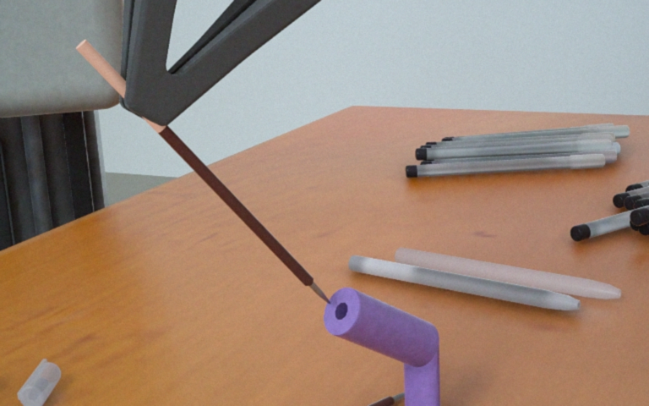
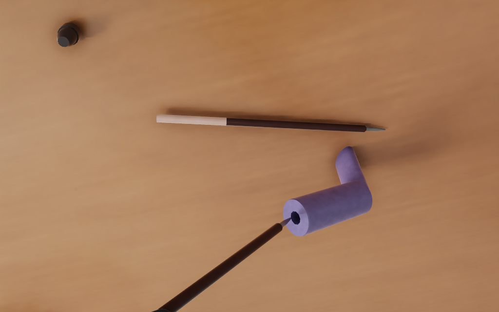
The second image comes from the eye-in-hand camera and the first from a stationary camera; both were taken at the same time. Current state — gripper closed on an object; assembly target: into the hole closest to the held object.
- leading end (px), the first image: (330, 304)
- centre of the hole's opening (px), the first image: (341, 311)
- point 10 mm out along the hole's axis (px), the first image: (320, 302)
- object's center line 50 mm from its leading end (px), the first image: (235, 205)
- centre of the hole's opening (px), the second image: (295, 217)
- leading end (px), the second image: (291, 217)
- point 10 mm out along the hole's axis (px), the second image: (278, 223)
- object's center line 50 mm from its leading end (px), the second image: (228, 265)
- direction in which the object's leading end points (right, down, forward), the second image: [0.51, -0.22, 0.83]
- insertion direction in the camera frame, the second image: [0.80, -0.17, 0.57]
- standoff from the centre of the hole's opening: 4.0 mm
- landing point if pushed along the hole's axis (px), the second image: (297, 215)
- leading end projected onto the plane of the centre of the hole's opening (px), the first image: (338, 307)
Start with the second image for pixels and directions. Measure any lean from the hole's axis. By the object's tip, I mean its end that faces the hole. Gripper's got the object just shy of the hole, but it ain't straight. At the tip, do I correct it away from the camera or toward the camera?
Toward
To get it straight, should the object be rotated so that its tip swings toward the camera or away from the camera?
Toward the camera
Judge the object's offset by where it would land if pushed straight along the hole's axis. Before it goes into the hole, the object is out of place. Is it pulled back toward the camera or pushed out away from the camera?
Pulled back
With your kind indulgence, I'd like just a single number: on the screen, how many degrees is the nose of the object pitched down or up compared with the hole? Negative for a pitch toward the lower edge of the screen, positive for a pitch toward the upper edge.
+10°
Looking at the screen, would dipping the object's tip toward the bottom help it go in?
Yes
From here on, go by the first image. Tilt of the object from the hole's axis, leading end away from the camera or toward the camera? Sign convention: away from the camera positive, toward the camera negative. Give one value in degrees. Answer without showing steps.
-10
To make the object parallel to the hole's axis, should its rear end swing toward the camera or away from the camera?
toward
